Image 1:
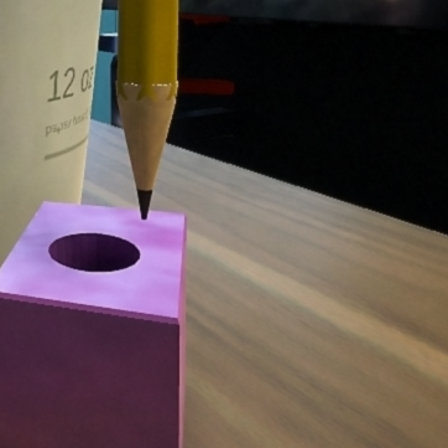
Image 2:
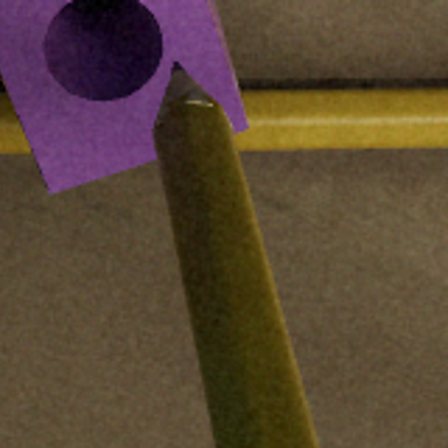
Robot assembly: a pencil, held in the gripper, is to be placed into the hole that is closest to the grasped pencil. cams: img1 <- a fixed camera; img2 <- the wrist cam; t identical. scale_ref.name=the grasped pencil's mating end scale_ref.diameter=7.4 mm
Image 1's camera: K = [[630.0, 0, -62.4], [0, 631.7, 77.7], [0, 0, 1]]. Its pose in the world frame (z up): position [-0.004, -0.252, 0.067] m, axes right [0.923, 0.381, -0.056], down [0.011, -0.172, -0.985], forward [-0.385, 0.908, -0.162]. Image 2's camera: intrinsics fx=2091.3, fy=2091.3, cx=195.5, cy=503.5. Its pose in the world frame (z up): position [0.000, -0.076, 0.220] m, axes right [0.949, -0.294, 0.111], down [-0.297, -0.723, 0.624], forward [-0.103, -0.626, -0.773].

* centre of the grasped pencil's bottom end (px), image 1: (144, 219)
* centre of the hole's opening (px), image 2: (103, 47)
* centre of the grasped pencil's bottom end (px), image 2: (176, 63)
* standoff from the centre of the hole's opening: 6 mm
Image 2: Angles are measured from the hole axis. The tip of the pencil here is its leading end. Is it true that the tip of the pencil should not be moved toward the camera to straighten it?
No
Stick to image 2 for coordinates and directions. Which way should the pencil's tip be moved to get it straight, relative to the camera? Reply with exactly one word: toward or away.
toward
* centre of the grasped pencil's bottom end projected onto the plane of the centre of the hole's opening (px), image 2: (170, 37)
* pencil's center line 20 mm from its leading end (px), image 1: (146, 61)
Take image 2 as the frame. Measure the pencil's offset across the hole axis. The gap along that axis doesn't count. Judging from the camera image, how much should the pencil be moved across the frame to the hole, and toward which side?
7 mm toward the left
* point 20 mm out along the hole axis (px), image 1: (91, 105)
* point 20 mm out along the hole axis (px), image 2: (120, 146)
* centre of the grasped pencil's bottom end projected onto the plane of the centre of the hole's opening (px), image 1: (144, 261)
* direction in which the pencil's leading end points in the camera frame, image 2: [-0.10, -0.57, 0.82]
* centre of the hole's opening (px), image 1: (93, 251)
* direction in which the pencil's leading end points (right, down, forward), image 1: [0.02, 0.99, 0.10]
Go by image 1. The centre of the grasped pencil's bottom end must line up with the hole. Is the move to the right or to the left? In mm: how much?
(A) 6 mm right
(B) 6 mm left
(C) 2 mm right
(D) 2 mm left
B
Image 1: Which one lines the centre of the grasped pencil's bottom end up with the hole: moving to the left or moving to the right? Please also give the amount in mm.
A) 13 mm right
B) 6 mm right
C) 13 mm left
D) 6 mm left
D
